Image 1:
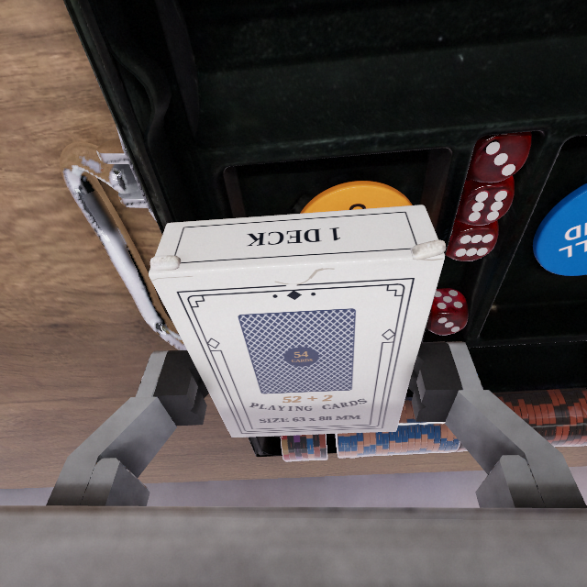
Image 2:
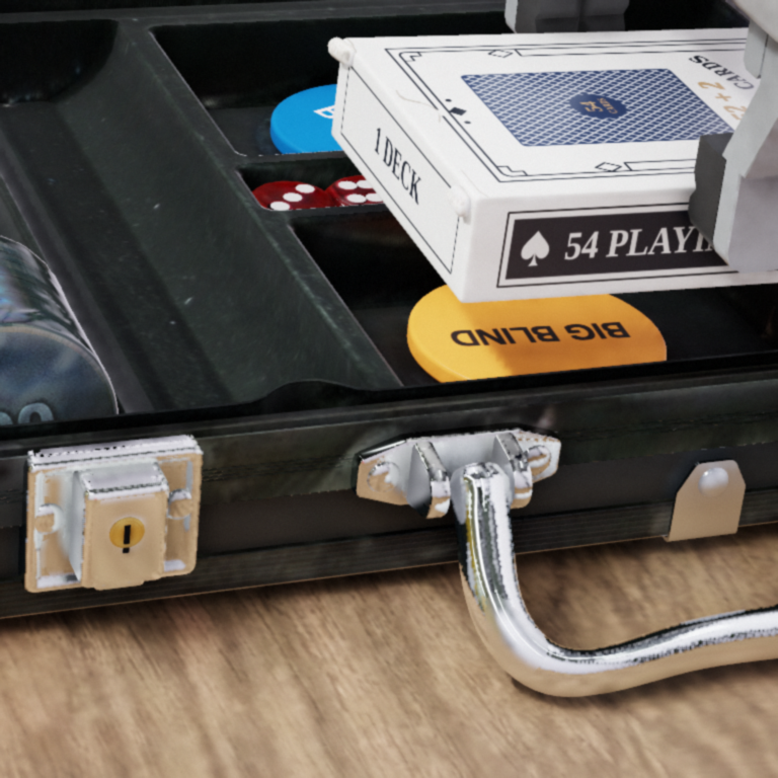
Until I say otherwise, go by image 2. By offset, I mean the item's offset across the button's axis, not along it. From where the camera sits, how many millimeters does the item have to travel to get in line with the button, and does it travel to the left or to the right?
13 mm, to the left
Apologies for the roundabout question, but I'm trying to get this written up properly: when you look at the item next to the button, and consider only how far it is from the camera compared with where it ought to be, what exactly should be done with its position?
Move it farther from the camera
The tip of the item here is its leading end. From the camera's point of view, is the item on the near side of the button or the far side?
The near side.
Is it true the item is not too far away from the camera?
Yes
